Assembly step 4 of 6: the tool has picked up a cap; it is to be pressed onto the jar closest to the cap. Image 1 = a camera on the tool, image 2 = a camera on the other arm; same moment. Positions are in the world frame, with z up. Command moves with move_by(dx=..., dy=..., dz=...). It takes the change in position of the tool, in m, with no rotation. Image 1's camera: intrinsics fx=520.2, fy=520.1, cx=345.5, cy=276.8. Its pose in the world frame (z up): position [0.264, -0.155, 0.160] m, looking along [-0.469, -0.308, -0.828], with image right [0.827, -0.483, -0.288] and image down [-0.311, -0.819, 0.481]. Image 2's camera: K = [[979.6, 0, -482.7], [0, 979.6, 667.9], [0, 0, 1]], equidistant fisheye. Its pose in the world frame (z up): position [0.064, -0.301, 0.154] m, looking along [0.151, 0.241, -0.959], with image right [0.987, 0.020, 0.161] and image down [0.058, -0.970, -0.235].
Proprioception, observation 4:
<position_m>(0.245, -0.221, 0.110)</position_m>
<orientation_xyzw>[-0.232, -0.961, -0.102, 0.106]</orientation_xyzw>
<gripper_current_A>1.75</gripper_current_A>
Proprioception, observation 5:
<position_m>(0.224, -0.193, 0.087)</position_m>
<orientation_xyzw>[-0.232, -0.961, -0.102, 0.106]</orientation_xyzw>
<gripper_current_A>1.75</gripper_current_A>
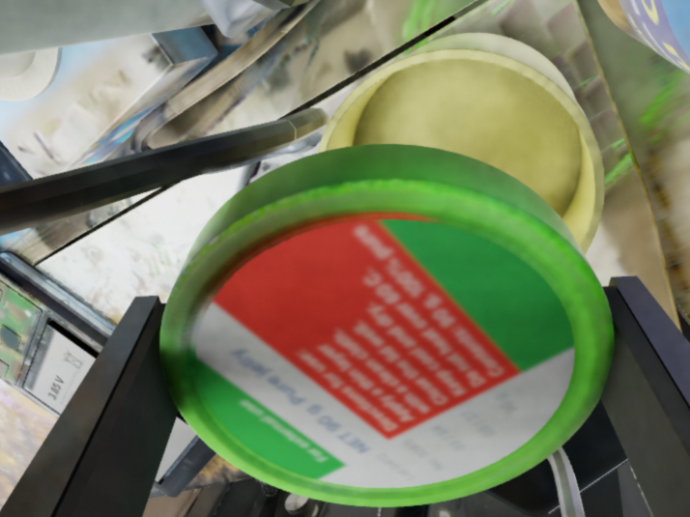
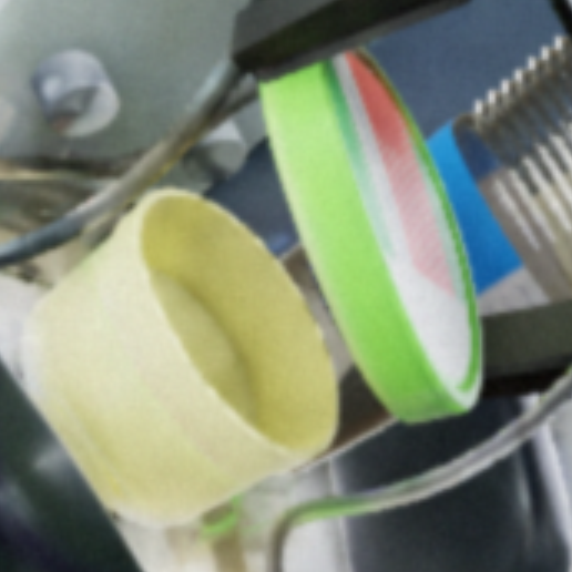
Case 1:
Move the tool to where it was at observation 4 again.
move_by(dx=0.021, dy=-0.028, dz=0.023)
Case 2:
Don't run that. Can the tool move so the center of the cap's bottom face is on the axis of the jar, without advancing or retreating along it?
move_by(dx=0.010, dy=0.006, dz=0.000)
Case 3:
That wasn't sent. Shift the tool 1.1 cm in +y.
move_by(dx=0.000, dy=0.011, dz=0.000)
